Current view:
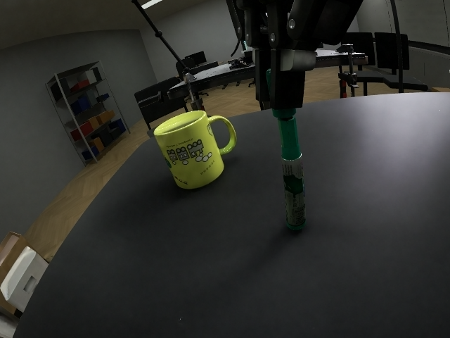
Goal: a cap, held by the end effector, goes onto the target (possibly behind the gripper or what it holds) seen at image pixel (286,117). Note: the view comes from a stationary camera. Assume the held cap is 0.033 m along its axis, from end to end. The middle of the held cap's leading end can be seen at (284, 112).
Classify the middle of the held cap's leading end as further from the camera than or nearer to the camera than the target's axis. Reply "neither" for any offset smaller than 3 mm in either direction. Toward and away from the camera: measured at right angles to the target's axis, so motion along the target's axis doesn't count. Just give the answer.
neither
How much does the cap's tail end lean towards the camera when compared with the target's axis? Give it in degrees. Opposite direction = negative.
5
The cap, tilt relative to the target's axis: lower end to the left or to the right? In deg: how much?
0°
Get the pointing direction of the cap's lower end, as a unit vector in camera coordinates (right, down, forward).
[0.29, 0.75, 0.59]
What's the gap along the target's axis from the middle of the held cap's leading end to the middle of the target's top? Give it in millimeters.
3.4 mm
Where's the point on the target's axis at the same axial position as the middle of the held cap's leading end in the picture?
(285, 113)
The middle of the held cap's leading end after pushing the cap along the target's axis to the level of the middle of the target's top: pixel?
(284, 117)
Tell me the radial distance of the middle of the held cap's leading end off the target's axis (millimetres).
1.8 mm
